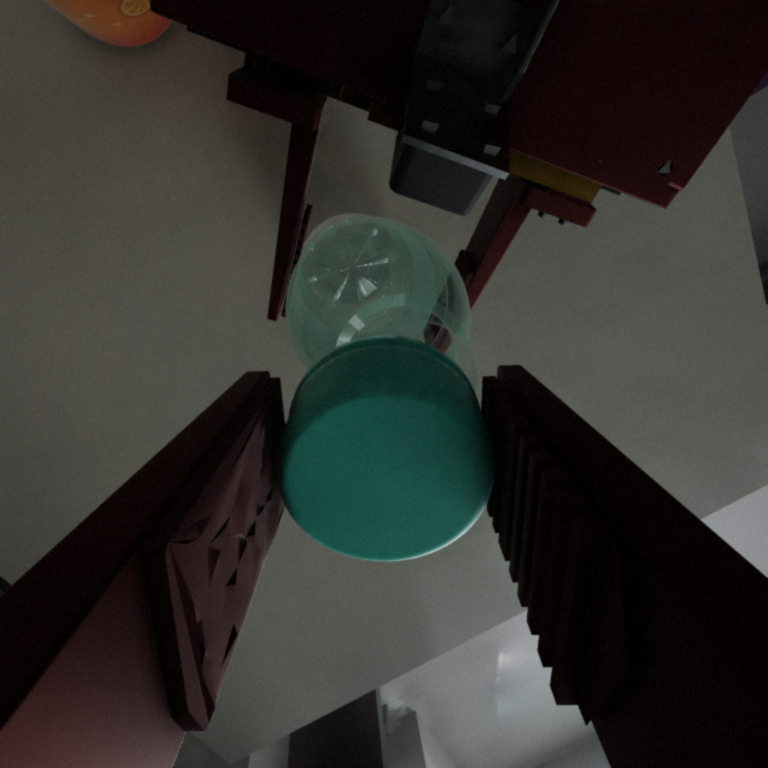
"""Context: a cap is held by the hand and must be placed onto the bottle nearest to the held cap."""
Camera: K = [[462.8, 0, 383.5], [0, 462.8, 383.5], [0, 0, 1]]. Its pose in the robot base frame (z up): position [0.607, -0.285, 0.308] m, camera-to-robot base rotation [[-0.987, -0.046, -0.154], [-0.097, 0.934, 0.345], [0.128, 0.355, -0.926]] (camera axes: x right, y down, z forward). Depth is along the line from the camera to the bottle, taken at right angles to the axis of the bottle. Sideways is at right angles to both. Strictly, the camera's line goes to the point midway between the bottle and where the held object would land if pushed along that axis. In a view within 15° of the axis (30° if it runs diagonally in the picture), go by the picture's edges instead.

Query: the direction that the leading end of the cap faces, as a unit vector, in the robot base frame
[-0.11, -0.09, -0.99]
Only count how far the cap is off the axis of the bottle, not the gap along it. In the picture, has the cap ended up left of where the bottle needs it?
Yes
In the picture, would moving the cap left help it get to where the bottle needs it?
No
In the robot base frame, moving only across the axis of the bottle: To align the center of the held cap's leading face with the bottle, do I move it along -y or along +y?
-y
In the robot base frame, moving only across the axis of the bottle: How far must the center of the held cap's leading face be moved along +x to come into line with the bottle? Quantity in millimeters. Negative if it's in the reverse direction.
-9
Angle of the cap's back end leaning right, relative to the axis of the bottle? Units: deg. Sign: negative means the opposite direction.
-8
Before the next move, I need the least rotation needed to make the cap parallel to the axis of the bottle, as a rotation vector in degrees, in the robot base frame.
[5, -6, 0]
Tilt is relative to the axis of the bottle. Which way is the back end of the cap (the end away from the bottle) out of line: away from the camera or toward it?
Away from the camera
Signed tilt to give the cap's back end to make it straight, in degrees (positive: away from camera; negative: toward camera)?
-2°
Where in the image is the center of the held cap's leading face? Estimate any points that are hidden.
[384, 423]
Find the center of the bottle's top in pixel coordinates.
[402, 363]
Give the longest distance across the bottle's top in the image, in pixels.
139
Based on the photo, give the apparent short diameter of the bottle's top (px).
128
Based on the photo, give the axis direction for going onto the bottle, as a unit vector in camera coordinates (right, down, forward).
[-0.13, -0.36, 0.93]
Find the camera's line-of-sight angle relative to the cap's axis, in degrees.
30
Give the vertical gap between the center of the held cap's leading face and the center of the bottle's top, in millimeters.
32
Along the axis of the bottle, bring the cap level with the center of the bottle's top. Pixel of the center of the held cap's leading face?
[367, 365]
